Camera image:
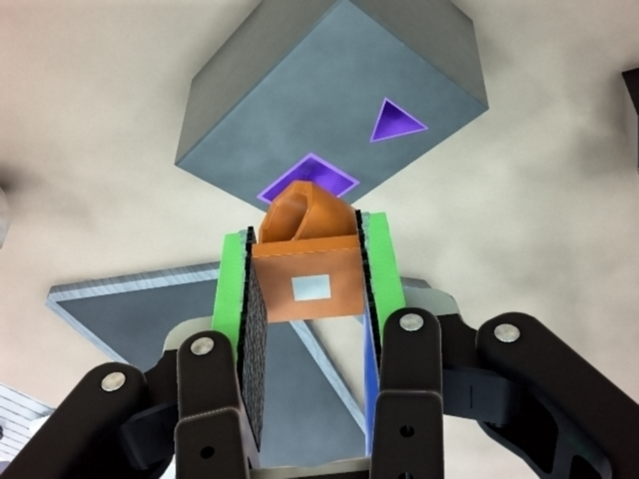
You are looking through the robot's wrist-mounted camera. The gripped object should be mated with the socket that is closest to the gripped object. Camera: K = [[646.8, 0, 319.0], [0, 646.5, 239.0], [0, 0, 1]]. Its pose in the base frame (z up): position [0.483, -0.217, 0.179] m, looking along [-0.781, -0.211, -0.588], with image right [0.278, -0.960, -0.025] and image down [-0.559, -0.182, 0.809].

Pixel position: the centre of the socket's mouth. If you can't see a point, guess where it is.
[307, 189]
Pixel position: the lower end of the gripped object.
[306, 203]
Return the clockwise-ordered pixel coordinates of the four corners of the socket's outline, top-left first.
[261, 196], [310, 156], [354, 183], [304, 219]
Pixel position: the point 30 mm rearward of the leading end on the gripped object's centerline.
[310, 278]
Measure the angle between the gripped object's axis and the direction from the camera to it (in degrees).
42.9°
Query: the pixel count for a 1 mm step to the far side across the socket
2.0
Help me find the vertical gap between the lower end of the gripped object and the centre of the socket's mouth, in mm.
12.9 mm
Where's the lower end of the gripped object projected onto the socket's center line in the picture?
[305, 220]
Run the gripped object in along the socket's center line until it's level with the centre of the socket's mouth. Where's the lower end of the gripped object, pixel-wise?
[307, 172]
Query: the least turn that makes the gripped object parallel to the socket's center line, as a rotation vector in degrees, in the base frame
[-2, -9, 0]
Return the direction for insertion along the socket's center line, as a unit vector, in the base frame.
[0.00, 0.00, -1.00]
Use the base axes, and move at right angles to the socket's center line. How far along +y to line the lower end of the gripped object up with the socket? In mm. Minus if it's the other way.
-2.2
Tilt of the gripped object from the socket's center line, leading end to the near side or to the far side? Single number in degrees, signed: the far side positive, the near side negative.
8.2
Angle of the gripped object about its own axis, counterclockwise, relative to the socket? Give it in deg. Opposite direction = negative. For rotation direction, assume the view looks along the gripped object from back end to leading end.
-0.8
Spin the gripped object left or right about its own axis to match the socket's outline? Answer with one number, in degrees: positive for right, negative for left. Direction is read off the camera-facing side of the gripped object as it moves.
-0.8
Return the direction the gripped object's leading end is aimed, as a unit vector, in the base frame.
[-0.16, 0.04, -0.99]
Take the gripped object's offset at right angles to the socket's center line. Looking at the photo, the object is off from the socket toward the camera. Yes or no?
Yes
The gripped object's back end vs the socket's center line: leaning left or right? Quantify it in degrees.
right, 4.3°
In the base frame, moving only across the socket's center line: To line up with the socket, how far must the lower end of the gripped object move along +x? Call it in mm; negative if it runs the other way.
-8.4
